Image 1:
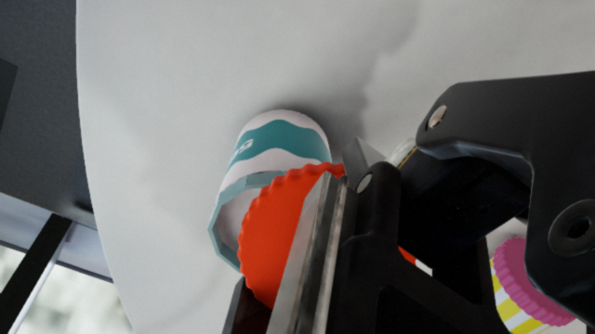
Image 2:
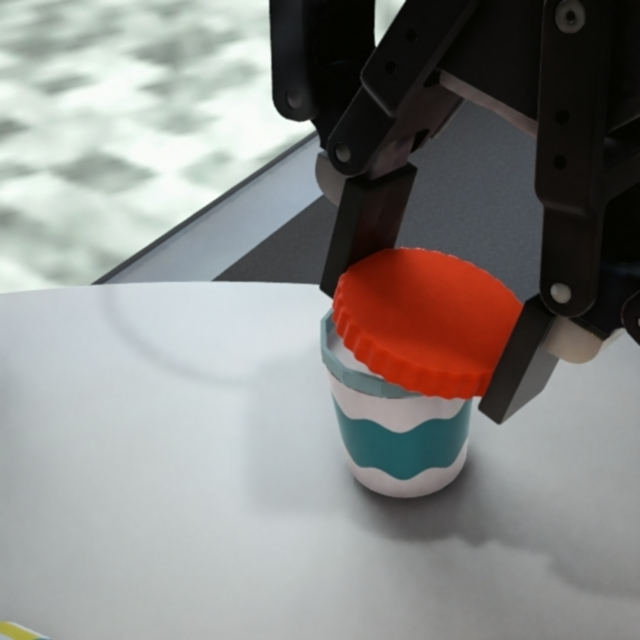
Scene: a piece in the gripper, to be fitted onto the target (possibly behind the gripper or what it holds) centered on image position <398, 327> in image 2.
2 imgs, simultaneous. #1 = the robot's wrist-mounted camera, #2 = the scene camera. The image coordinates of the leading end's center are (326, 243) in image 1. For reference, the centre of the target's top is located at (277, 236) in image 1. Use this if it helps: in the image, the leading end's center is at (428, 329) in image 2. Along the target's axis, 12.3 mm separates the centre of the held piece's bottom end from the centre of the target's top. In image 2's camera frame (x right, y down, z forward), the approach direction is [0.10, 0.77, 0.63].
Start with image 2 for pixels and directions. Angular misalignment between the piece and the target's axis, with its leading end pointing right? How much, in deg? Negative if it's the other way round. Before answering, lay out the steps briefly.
Leading end at (428, 329)
10 mm back along its center line: (439, 300)
If it were straight, that would be at (427, 299)
The difference has a component of 11.7 px right
At about 3.97 px/mm, that's 11.7 / 3.97 = 2.9 mm
Its tail end leans asin(2.9 / 10) = 17° that way, so its leading end points left
=> -17
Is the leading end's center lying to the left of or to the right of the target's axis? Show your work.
Leading end at (428, 329), target at (398, 327)
Gap along the axis ≈ 12.3 mm
Pushed straight on, it lands at (429, 364)
Its miss has a component of 29.2 px right
Scale that way ≈ 3.64 px/mm
Offset = 29.2 / 3.64 = 8.0 mm
=> Right
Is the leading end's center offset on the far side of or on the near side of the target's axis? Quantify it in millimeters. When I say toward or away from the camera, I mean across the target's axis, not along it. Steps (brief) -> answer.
Image 2: leading end at (428, 329), target at (398, 327)
Image 1: leading end at (326, 243), target at (277, 236)
Let g be the gap along the axis, d the offset away from image 2's camera, and s the offset to the right in image 2
s ≈ 8.0 mm
In image 2 it looks -1.1 mm out along the axis: 0.77 g + 0.64 d - 0.01 s = -1.1
In image 1 it looks 14.9 mm across the axis (right is positive): -0.99 d - 0.16 s = 14.9
Solving: g = 12.3 mm, d = -16.3 mm
=> Near side, 16.3 mm
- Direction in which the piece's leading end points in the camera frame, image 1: [0.03, -0.33, 0.94]
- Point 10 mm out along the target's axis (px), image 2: (396, 299)
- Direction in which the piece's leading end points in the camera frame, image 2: [-0.20, 0.75, 0.63]
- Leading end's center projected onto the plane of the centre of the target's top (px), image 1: (325, 215)
